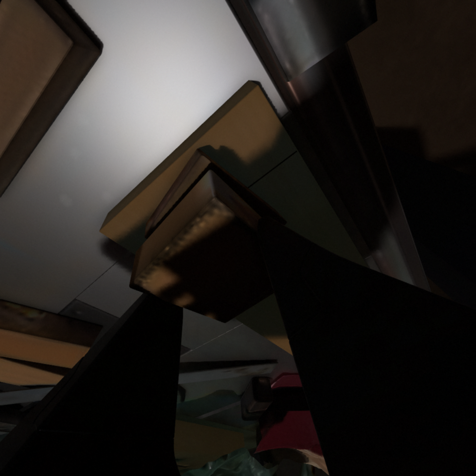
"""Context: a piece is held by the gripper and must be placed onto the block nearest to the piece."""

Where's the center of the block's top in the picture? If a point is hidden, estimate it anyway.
[216, 230]

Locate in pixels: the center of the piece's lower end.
[216, 245]

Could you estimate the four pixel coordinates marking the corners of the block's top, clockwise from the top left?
[202, 154], [288, 222], [224, 280], [142, 238]

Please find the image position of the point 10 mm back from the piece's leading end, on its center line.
[216, 262]

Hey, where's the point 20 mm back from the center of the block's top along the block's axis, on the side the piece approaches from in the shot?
[215, 260]

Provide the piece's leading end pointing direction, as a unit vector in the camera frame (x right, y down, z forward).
[-0.11, -0.61, 0.78]

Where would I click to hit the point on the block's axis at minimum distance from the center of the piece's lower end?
[216, 243]

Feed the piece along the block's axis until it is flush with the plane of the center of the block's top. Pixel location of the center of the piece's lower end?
[216, 232]

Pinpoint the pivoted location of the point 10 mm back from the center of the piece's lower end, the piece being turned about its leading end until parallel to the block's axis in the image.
[215, 261]

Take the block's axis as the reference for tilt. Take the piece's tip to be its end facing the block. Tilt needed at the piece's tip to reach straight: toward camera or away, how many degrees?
Away, 2°

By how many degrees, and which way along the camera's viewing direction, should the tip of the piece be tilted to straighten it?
2° away from the camera

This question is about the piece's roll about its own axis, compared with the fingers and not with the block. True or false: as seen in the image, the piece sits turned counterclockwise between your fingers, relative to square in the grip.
True

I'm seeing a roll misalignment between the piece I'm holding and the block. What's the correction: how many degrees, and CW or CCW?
6° CCW

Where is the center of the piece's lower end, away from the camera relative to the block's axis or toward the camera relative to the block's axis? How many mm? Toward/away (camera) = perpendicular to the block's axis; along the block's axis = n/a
1.3 mm away

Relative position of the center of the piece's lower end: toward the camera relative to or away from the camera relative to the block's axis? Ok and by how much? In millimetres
1.3 mm away

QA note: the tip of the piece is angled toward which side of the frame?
Left

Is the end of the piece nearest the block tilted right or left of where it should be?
left
